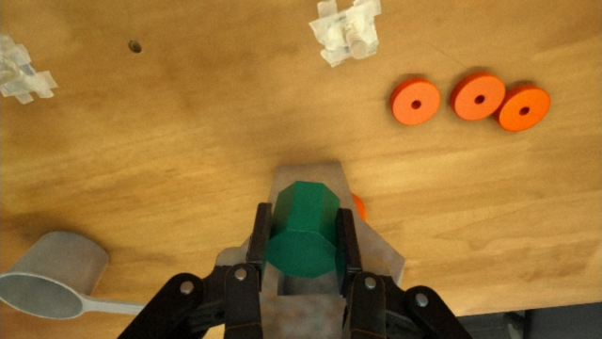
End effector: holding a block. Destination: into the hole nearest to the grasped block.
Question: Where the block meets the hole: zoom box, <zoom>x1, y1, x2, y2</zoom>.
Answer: <zoom>230, 180, 380, 330</zoom>
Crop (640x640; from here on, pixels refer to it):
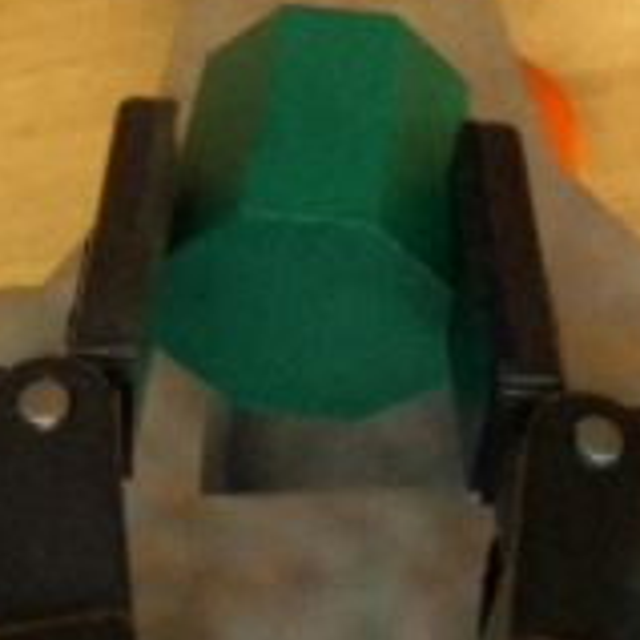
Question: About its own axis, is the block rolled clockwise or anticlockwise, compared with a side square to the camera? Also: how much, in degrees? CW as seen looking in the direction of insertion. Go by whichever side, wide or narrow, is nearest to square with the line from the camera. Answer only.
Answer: Clockwise, 4°
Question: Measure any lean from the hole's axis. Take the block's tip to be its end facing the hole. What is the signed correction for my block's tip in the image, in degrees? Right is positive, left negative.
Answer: 7°
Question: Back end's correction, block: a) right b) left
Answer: b
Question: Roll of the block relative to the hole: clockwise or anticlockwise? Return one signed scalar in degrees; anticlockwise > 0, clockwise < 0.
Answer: -6
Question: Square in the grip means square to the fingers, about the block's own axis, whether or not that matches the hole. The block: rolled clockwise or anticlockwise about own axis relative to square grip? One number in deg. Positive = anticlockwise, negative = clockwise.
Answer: -6
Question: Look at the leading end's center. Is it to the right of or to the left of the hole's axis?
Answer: Left
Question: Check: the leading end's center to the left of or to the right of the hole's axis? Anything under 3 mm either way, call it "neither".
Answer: Left
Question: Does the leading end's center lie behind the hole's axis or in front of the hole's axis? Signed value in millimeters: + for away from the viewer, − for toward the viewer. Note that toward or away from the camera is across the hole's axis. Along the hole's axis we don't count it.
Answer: 0.7
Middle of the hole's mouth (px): (346, 358)
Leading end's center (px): (313, 297)
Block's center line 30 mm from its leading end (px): (321, 145)
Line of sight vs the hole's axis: 36°
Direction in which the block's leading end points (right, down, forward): [-0.03, 0.80, 0.59]
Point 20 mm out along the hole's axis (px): (336, 268)
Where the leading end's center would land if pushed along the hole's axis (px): (321, 357)
